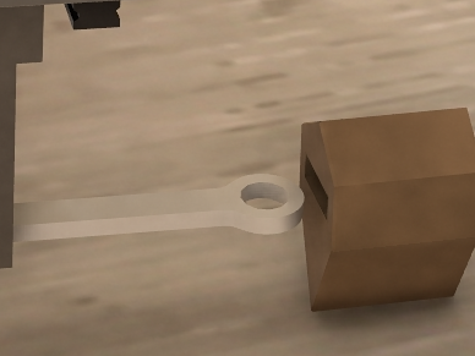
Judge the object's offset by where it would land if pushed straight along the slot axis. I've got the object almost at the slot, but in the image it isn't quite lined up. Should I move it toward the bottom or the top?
top
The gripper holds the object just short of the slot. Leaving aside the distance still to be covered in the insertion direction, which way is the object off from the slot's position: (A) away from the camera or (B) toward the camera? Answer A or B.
A
